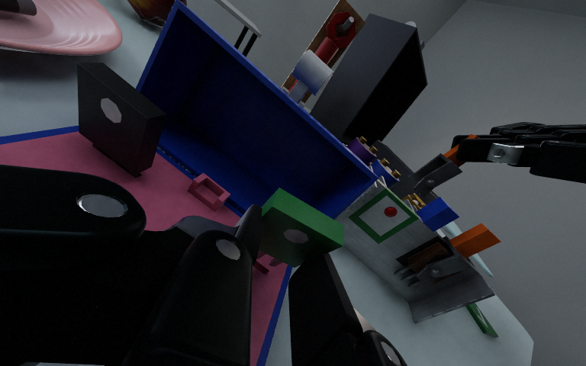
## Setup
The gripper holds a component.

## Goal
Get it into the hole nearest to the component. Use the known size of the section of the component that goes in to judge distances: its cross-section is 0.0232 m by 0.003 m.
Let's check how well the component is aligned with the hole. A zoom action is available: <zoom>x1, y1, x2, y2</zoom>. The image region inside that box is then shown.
<zoom>220, 160, 350, 290</zoom>
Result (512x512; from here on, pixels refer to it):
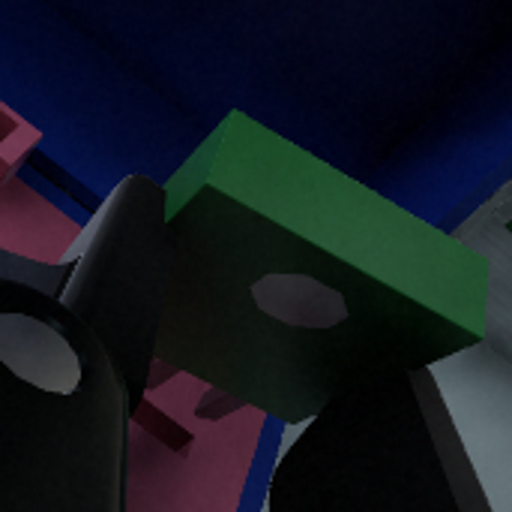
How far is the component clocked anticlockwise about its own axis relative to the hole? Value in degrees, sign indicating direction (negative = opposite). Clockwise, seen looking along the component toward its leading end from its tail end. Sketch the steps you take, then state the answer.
Across its leading end, its midline runs from (65, 349) to (203, 415)
Matched to the hole, that would run from (72, 336) to (197, 429)
So it's rolled about 11° anticlockwise
=> 11
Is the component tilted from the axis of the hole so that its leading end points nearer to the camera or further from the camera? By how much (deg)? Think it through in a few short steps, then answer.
If it were straight, the component would be seen about 41° from end-on
It's seen about 26° from end-on
Its tail end leans 41 - 26 = 15° nearer to the camera, so its leading end points further from the camera
=> further, 15 degrees
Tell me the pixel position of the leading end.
(136, 383)
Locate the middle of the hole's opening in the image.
(121, 396)
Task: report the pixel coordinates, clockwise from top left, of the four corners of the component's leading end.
(68, 343), (205, 409), (201, 422), (62, 355)
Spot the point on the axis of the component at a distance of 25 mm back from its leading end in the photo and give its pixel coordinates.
(217, 325)
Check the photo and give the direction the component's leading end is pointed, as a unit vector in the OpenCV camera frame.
[-0.51, 0.52, 0.69]
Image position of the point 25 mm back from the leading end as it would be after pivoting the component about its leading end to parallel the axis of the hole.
(240, 286)
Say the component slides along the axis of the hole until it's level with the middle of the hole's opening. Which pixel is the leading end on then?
(124, 394)
